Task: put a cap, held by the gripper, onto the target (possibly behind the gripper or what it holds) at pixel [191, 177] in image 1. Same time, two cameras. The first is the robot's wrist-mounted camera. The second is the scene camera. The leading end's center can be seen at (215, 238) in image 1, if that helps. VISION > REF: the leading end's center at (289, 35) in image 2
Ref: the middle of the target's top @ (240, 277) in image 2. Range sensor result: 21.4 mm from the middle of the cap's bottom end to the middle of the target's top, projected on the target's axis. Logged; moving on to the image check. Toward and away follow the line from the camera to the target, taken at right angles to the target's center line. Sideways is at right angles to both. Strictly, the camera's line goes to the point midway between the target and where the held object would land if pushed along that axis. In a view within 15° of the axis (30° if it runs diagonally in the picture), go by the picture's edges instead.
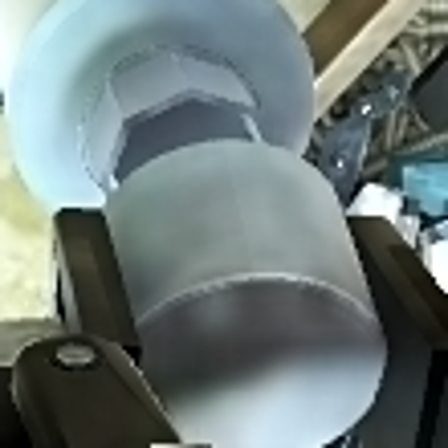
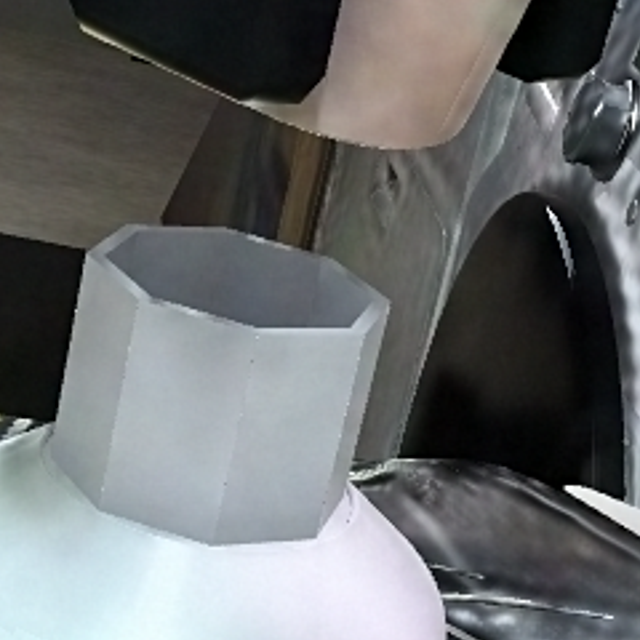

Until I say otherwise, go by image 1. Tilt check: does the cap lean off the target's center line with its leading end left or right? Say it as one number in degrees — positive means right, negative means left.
8
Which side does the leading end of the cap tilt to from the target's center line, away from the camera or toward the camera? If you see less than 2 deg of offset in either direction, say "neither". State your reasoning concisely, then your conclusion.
Leading end at (215, 238)
20 mm back along its center line: (239, 347)
If it were straight, that would be at (247, 308)
The difference has a component of 37.0 px away from the camera
At about 7.44 px/mm, that's 37.0 / 7.44 = 5.0 mm
Its tail end leans asin(5.0 / 20) = 14° that way, so its leading end points toward the camera
=> toward
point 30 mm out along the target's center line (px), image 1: (232, 264)
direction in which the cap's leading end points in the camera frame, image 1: [0.00, -0.64, 0.77]
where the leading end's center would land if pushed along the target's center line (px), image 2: (238, 278)
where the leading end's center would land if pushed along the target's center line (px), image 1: (188, 178)
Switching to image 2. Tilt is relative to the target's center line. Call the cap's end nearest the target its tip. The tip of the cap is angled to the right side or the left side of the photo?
It is angled to the left side.
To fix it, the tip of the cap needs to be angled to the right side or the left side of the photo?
It needs to be angled to the right side.
